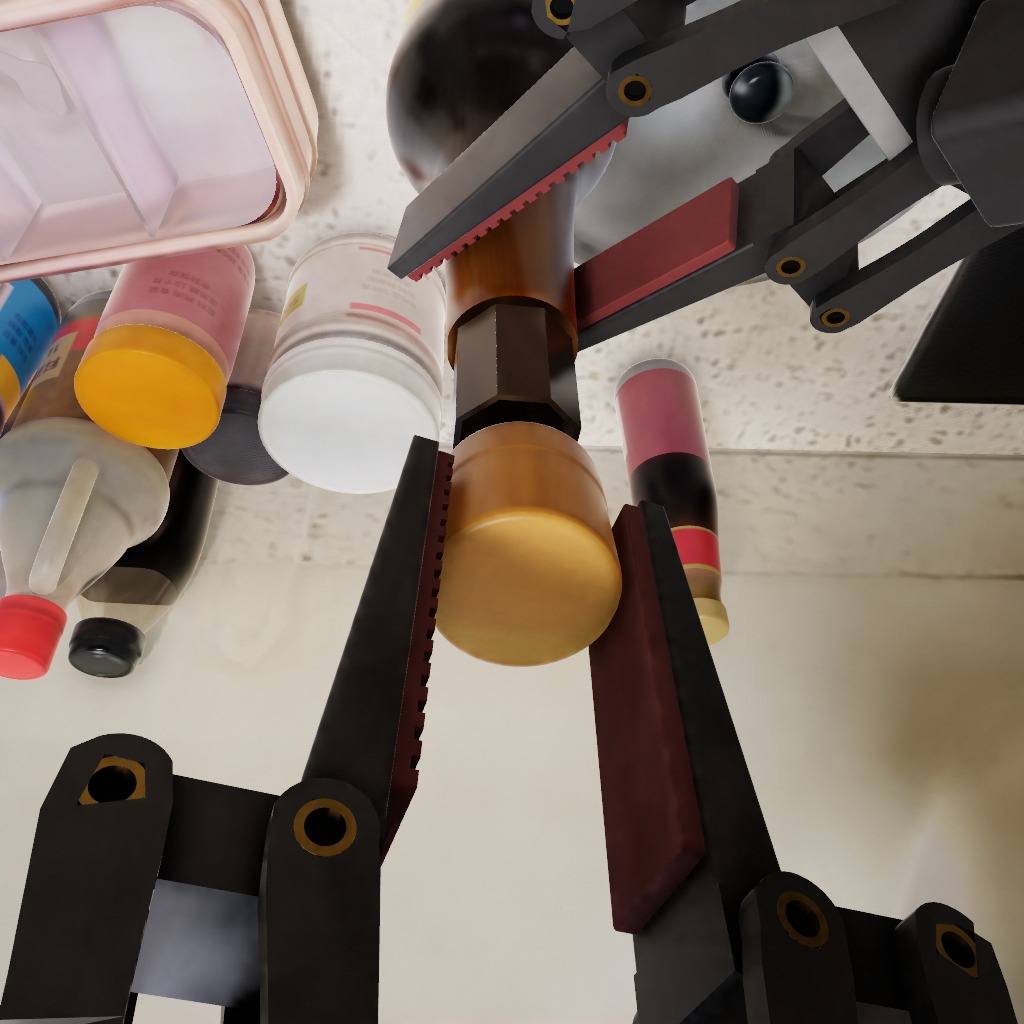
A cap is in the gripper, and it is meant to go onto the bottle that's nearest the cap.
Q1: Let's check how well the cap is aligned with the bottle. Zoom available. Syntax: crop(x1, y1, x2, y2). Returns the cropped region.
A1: crop(340, 270, 740, 670)
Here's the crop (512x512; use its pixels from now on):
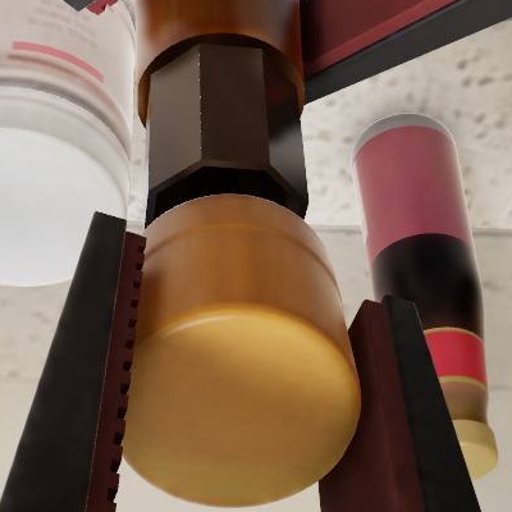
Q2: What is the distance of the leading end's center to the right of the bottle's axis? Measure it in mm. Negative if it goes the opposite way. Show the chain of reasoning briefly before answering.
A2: Leading end at (228, 287), bottle at (224, 220)
Gap along the axis ≈ 16.2 mm
Pushed straight on, it lands at (225, 212)
Its miss has a component of 1.6 px to the right
Scale that way ≈ 6.05 px/mm
Offset = 1.6 / 6.05 = 0.3 mm
So: 0.3
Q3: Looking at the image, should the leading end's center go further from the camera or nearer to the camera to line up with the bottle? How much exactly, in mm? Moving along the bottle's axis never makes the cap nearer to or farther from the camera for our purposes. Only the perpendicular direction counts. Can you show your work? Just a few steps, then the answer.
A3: Leading end at (228, 287), bottle at (224, 220)
Gap along the axis ≈ 16.2 mm
Pushed straight on, it lands at (225, 212)
Its miss has a component of 8.4 px nearer to the camera
Scale that way ≈ 4.17 px/mm
Offset = 8.4 / 4.17 = 2.0 mm
So: Further, 2.0 mm
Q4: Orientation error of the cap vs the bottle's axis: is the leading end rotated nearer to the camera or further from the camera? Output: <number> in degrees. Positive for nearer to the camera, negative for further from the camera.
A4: -19
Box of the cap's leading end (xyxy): [122, 192, 334, 373]
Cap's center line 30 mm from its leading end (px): (233, 406)
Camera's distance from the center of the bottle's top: 18.1 cm
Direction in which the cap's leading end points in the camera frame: [-0.02, -0.54, 0.84]
